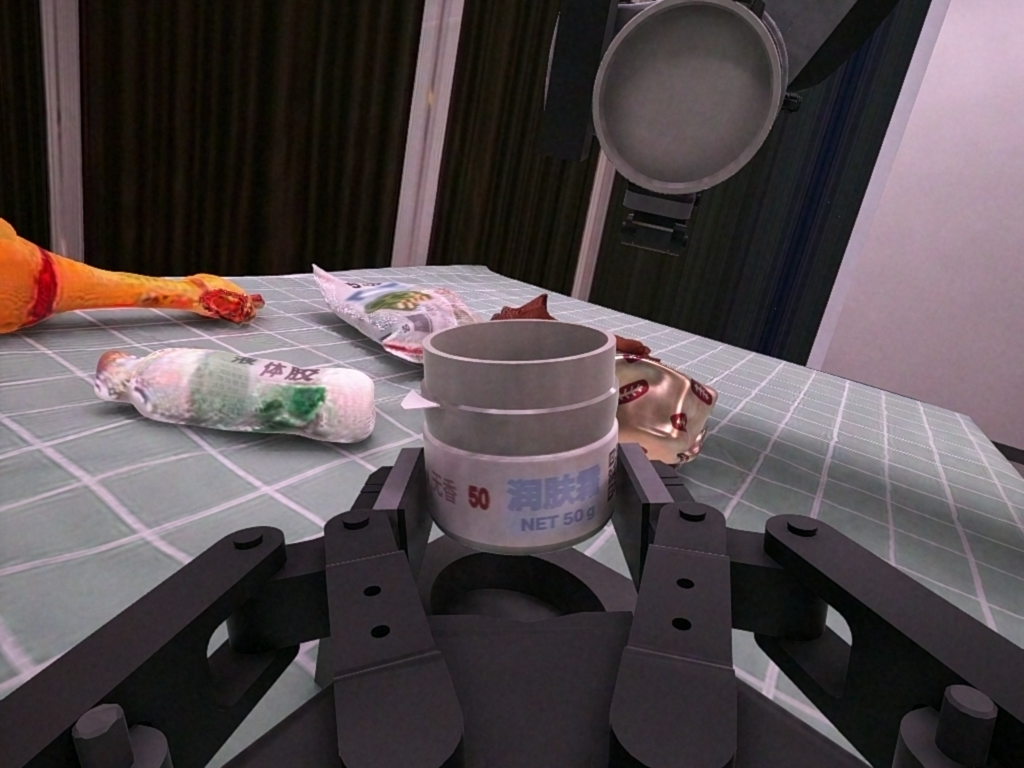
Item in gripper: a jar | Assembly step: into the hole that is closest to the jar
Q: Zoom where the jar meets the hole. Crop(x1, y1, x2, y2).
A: crop(240, 200, 770, 730)
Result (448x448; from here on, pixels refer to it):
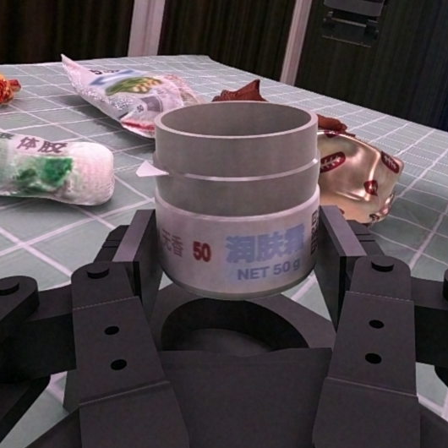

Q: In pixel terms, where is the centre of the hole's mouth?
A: (237, 343)

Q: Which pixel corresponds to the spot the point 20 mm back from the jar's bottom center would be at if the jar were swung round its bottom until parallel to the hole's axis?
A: (251, 202)

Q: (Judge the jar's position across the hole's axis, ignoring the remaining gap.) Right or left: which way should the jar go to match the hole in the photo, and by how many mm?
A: Right, 6.3 mm

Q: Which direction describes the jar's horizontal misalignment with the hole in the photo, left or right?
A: Left

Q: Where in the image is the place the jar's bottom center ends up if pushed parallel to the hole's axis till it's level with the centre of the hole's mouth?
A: (219, 338)

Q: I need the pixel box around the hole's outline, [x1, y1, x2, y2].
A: [160, 296, 313, 406]

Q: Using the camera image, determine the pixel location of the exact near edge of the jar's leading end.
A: (225, 304)

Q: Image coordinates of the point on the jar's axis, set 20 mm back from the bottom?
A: (237, 201)

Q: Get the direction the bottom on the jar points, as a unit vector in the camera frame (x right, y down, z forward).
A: [0.02, 0.95, 0.30]

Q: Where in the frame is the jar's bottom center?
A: (237, 260)

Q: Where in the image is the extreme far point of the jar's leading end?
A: (246, 228)
